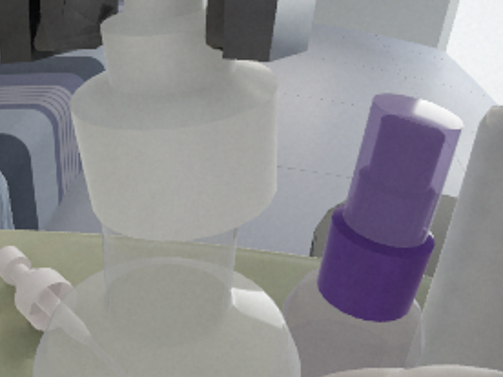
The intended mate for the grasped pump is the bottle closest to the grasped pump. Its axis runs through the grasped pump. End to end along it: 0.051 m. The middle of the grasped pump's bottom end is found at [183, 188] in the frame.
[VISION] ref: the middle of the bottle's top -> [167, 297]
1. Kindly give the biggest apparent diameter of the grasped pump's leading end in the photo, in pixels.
185 px
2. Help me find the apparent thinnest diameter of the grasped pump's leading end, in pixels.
93 px
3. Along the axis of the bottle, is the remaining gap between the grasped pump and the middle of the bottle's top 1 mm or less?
No
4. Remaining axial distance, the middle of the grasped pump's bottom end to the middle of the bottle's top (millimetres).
18.4 mm
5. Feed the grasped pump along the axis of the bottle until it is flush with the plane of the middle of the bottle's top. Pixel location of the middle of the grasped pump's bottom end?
[178, 294]
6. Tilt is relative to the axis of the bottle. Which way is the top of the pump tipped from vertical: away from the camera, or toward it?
toward
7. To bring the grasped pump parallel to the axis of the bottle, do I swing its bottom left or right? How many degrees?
Left, 6°
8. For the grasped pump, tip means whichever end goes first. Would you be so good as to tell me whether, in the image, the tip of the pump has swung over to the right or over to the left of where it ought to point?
It has swung 6° over to the right.
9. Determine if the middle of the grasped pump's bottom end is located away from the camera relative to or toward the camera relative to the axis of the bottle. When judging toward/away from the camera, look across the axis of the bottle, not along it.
Away
